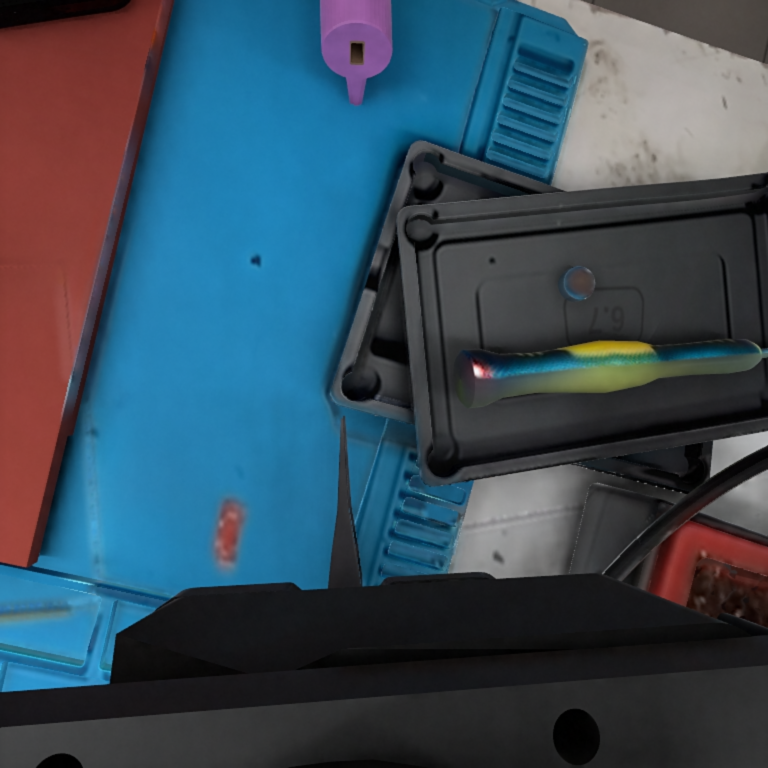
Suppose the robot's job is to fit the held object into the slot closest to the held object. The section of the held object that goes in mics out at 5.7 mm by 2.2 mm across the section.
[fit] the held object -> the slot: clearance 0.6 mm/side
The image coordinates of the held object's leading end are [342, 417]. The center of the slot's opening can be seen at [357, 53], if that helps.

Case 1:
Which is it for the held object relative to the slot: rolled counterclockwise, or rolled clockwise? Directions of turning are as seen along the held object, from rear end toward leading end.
Counterclockwise
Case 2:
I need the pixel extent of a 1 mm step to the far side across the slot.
2.9
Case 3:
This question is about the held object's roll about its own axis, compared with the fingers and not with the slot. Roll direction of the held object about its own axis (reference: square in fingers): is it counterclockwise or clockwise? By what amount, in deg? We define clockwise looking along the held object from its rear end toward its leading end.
Counterclockwise, 6 degrees
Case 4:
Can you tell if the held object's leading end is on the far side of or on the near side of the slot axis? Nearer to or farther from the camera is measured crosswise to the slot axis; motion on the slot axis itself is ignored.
Far side
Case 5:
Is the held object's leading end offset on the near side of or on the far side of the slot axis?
Far side
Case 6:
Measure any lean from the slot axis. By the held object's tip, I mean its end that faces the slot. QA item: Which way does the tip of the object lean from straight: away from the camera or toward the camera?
The tip leans 4° toward the camera.
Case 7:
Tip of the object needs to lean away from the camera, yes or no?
Yes
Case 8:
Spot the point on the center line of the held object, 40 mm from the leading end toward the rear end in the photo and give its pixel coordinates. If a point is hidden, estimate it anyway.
[346, 553]
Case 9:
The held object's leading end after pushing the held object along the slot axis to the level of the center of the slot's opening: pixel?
[332, 57]
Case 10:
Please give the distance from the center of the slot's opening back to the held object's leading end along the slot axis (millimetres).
102.0 mm
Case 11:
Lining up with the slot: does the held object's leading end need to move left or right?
Right
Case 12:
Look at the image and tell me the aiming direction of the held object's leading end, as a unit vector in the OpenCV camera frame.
[-0.02, -1.00, -0.07]
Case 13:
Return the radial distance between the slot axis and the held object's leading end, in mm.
7.1 mm
